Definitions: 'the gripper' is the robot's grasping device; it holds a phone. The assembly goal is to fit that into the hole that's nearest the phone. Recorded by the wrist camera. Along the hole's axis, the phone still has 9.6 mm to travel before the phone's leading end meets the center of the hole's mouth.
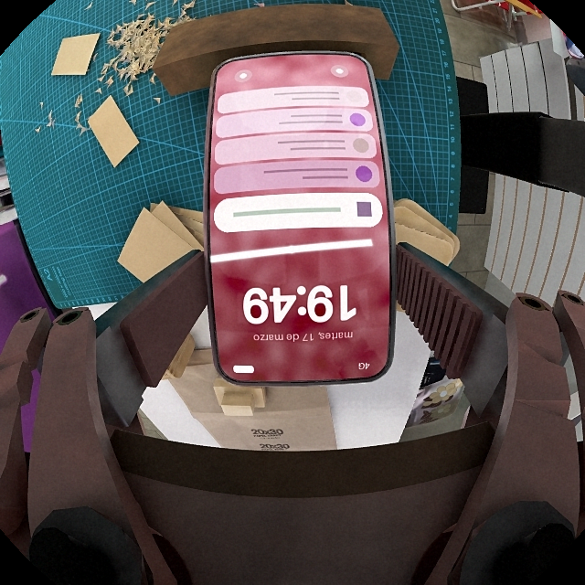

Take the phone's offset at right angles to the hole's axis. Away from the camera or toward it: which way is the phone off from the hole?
toward
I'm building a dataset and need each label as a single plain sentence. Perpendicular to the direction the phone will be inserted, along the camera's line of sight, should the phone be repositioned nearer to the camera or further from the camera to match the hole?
It should be repositioned further from the camera.
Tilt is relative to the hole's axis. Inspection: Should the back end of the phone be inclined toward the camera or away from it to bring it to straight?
The back end should be inclined 8° toward the camera.
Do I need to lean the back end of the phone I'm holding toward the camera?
Yes.
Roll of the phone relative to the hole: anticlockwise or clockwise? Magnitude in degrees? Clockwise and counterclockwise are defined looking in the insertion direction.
Clockwise, 1°
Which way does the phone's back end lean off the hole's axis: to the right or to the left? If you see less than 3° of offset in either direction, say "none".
none
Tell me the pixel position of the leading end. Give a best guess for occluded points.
x=291, y=57
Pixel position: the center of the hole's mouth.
x=293, y=59
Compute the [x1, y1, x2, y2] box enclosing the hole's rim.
[220, 53, 366, 74]
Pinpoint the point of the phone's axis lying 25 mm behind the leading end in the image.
x=293, y=93
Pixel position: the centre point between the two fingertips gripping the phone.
x=300, y=261
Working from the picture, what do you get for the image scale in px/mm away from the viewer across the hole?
1.3
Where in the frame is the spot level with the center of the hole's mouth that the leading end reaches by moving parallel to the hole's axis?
x=290, y=47
